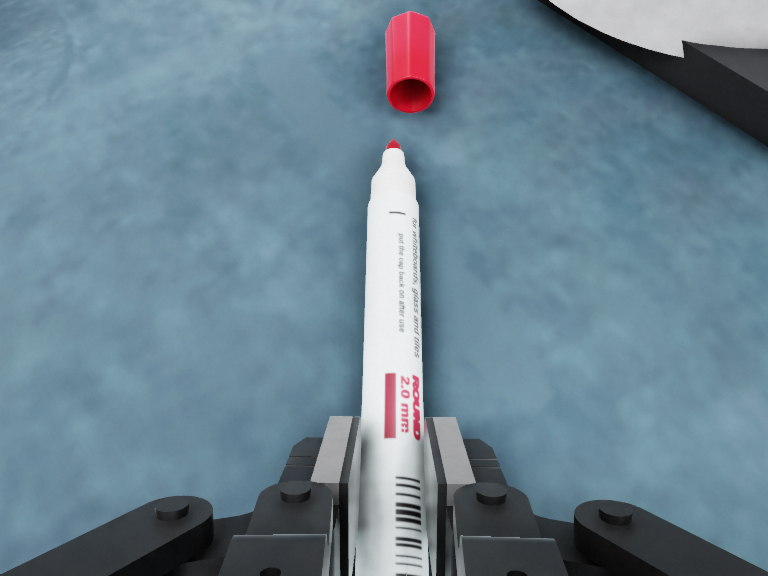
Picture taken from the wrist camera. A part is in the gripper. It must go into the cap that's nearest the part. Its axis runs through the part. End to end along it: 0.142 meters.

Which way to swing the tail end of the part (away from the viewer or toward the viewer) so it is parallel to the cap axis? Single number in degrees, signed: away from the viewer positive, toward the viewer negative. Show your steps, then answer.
If it were straight, the part would be seen about 45° from end-on
It's seen about 45° from end-on
Its tail end leans 45 - 45 = 0°
=> 0
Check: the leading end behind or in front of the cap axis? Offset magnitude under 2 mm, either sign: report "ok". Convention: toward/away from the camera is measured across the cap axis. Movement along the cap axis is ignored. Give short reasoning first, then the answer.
Leading end at (393, 141), cap at (410, 95)
Gap along the axis ≈ 18.5 mm
Pushed straight in, it lands at (394, 99)
Its miss has a component of 3.7 px away from the viewer
Scale that way ≈ 2.42 px/mm
Offset = 3.7 / 2.42 = 1.5 mm
=> ok
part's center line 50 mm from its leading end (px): (393, 276)
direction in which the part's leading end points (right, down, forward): [0.01, -0.84, 0.55]
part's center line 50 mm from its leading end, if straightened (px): (391, 276)
